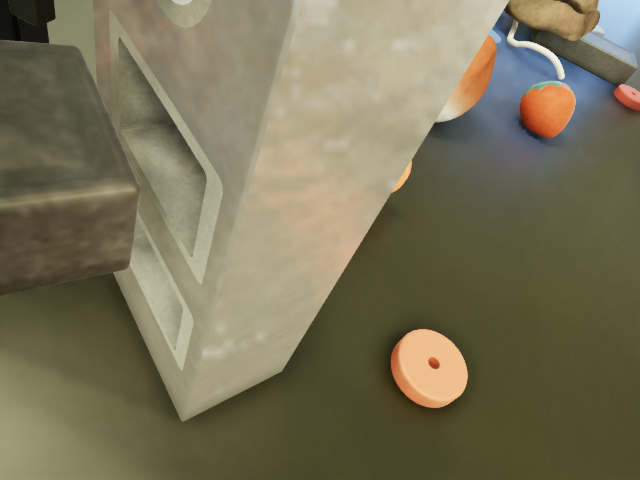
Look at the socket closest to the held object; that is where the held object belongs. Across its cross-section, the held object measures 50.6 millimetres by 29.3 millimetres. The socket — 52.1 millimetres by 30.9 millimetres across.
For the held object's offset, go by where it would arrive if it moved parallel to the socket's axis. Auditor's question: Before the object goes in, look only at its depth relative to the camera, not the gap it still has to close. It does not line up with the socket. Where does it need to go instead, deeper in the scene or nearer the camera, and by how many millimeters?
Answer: Nearer the camera, 2.1 mm
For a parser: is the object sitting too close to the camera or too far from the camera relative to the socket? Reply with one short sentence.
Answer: It is too far from the camera.
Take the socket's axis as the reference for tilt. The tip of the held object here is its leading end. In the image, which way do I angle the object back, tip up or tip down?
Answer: Tip up
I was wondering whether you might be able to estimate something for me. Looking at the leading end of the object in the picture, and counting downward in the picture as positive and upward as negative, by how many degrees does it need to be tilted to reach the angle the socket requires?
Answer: -6°
